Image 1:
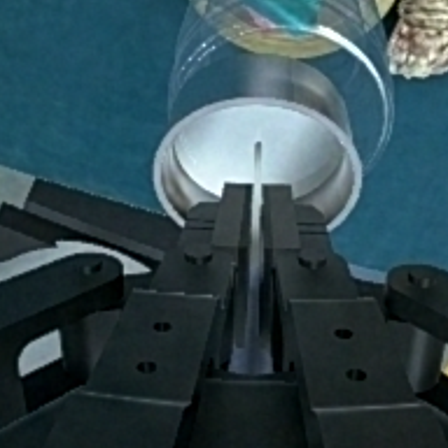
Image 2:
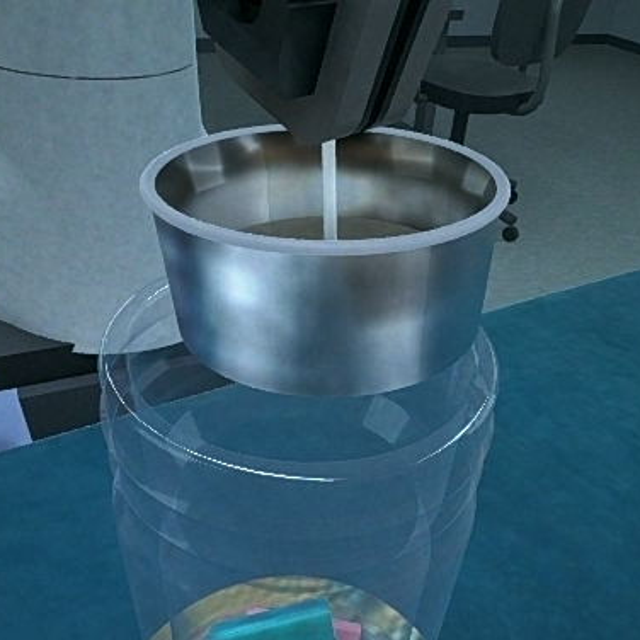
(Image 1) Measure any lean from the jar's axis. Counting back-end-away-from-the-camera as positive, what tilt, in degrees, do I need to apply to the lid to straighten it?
-5 degrees
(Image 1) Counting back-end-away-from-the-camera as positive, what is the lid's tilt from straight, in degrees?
5 degrees
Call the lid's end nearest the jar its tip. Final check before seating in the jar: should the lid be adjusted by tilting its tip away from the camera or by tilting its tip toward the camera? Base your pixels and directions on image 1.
It should be adjusted by tilting its tip 5° away from the camera.
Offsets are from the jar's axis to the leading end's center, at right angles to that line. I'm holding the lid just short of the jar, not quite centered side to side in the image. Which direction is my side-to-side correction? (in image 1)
Rightward.
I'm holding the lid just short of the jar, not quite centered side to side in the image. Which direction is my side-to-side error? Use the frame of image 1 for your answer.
Leftward.
